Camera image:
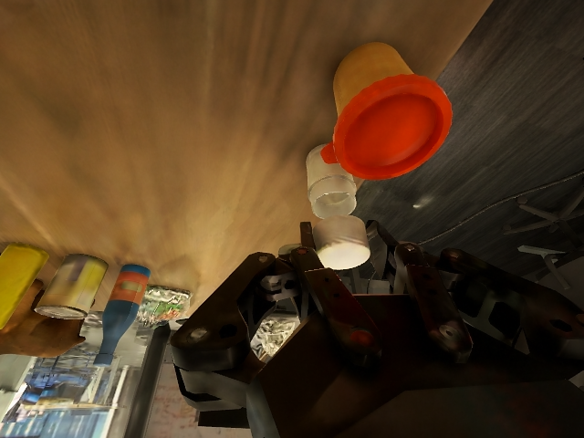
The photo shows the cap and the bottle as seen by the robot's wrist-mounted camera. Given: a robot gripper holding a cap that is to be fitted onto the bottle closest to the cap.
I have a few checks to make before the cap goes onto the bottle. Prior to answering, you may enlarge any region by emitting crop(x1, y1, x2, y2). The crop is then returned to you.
crop(270, 170, 380, 280)
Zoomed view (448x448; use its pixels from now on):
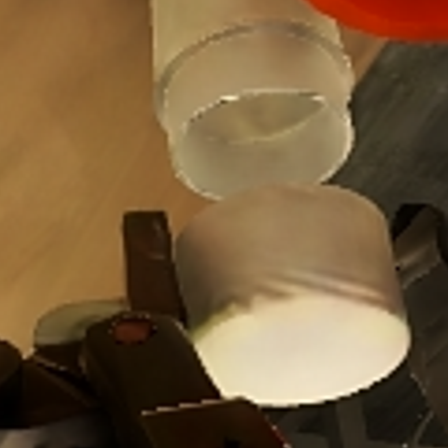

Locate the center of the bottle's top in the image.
[261, 150]

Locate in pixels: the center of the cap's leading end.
[279, 246]

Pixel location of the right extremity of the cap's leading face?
[388, 230]

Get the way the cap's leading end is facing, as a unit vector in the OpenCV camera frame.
[-0.02, -0.80, 0.60]

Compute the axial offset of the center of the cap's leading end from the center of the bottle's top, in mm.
17 mm

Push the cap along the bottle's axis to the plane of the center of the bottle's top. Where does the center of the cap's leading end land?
[266, 162]

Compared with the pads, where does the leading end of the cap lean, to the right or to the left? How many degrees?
left, 1°

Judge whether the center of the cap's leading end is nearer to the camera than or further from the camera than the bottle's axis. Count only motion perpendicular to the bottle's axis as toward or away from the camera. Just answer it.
further

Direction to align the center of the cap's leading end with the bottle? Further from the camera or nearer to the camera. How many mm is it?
nearer, 3 mm
